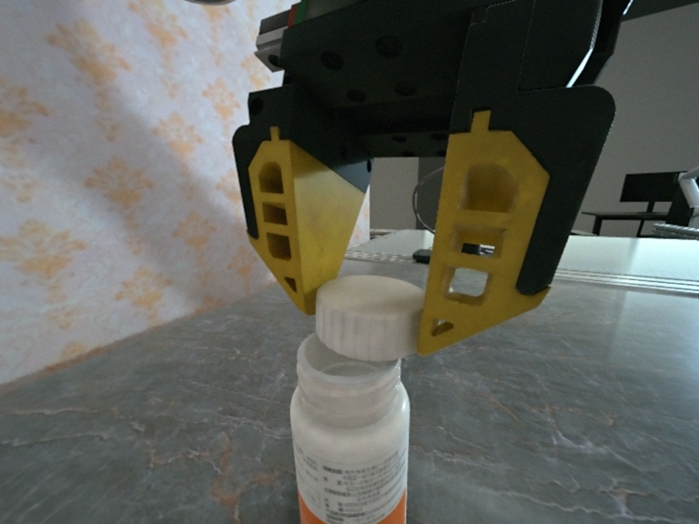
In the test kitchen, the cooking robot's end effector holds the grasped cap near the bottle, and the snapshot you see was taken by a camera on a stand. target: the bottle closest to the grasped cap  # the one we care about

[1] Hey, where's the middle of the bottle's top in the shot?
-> (348, 346)

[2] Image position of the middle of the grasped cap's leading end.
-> (370, 327)

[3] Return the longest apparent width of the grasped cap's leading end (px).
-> 110

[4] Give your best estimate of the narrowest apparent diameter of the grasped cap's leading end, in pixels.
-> 56

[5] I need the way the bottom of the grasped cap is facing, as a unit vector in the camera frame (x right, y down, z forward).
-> [-0.03, 0.97, 0.26]

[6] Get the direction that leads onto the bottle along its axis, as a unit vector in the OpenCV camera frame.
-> [0.02, 0.97, 0.24]

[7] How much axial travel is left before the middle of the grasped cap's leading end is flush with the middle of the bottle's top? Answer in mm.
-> 2.7 mm

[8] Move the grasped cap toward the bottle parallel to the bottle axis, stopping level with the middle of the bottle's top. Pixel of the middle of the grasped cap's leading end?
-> (370, 333)

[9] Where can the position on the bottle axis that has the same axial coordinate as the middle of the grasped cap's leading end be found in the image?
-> (348, 340)

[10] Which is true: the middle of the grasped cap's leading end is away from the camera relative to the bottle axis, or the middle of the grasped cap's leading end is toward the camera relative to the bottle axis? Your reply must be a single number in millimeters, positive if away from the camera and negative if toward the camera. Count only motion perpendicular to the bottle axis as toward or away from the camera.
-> 9.3

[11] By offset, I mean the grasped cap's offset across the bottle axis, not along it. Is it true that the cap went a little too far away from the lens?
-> Yes

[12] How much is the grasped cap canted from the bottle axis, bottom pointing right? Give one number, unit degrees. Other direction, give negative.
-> -3

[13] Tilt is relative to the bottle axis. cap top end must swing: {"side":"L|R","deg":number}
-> {"side":"L","deg":3}

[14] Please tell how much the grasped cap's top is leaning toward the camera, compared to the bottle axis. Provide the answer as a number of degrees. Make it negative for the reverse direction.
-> 1
